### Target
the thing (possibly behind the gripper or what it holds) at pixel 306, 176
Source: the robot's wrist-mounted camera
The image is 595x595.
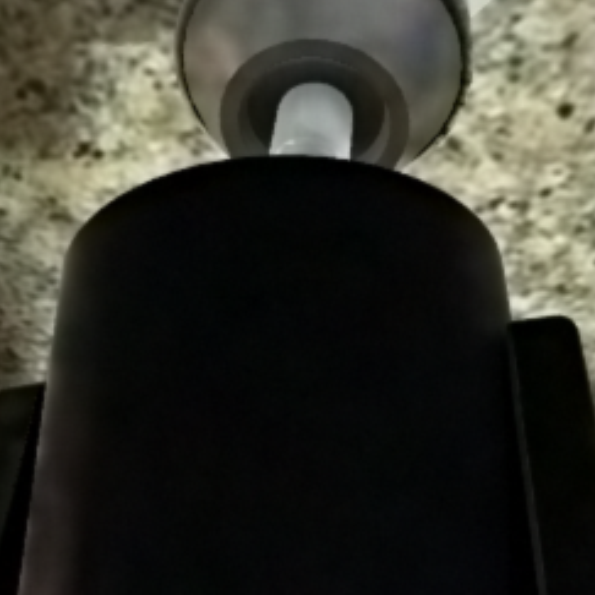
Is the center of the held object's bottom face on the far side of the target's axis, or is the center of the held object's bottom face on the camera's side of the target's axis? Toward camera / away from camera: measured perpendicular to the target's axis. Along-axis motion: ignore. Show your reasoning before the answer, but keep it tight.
Leading end at [283, 294], target at [306, 176]
Gap along the axis ≈ 32.1 mm
Pushed straight on, it lands at [305, 143]
Its miss has a component of 32.7 px towards the camera
Scale that way ≈ 5.71 px/mm
Offset = 32.7 / 5.71 = 5.7 mm
=> camera's side
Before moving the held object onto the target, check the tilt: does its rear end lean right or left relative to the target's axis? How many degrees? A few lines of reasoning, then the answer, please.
Leading end at [283, 294]
30 mm back along its center line: [287, 545]
If it were straight, that would be at [252, 505]
The difference has a component of 41.2 px right
At about 10.2 px/mm, that's 41.2 / 10.2 = 4.0 mm
Its rear end leans asin(4.0 / 30) = 8° that way, so its leading end points left
=> right, 8°
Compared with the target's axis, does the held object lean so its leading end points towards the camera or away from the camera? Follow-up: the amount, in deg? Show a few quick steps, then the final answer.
Leading end at [283, 294]
30 mm back along its center line: [287, 545]
If it were straight, that would be at [252, 505]
The difference has a component of 45.4 px away from the camera
At about 6.01 px/mm, that's 45.4 / 6.01 = 7.6 mm
Its rear end leans asin(7.6 / 30) = 15° that way, so its leading end points towards the camera
=> towards, 15°
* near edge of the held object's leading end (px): [311, 152]
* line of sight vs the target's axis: 36°
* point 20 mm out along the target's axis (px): [294, 265]
